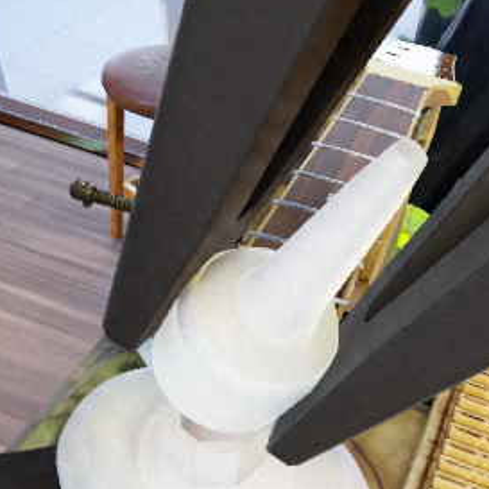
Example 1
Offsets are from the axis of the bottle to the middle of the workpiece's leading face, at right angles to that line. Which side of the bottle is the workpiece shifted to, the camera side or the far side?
The far side, 2.1 mm.
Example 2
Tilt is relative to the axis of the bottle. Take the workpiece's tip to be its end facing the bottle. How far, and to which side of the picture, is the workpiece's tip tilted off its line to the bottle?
19° to the left
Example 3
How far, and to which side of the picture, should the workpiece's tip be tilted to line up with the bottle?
19° to the right
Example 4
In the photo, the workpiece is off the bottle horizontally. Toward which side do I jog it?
The left side
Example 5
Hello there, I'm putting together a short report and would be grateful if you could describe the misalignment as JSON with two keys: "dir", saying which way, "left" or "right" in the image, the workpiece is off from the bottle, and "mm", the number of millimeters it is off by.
{"dir": "right", "mm": 1.6}
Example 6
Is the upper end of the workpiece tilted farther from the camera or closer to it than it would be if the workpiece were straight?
closer
